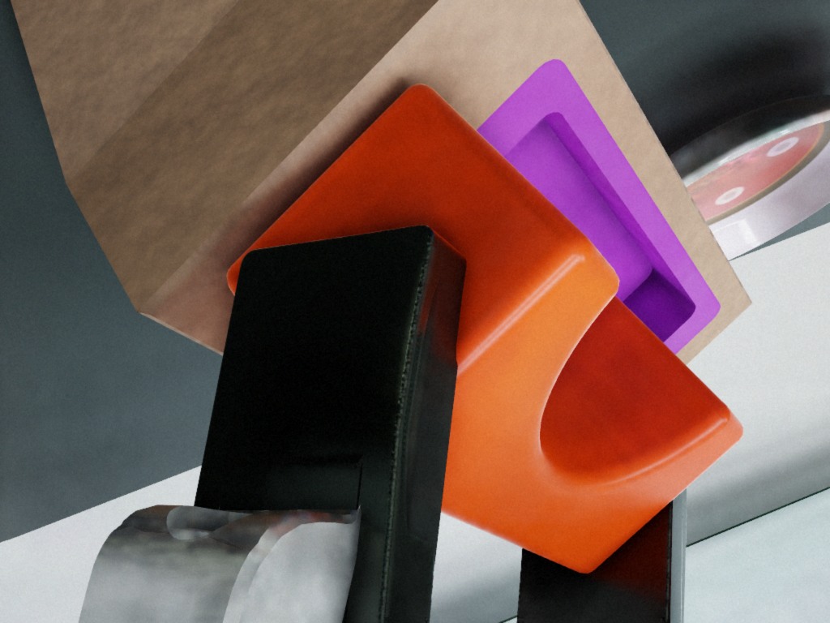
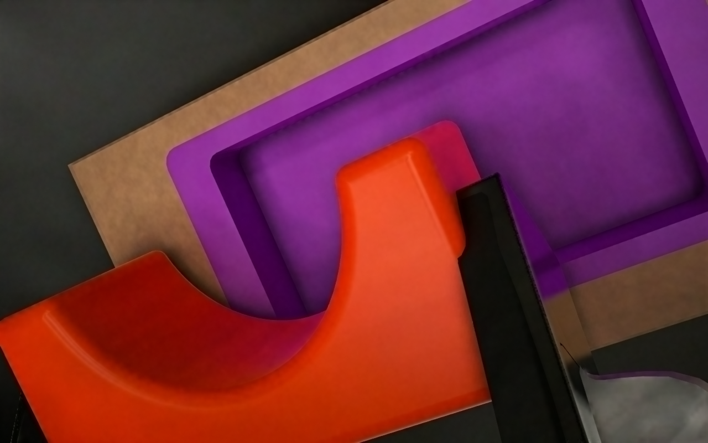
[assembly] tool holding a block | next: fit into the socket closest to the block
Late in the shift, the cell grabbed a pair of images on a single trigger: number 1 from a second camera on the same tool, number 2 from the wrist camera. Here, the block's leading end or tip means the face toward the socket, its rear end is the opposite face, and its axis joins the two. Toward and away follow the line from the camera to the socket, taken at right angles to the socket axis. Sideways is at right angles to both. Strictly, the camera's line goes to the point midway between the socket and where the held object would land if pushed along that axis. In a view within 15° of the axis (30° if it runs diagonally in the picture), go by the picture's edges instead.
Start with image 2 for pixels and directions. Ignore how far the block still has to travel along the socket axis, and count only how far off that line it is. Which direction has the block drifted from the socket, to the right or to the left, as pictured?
It has drifted to the left.
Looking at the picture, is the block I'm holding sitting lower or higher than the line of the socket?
lower
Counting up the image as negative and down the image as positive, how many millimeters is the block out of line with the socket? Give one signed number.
+17 mm
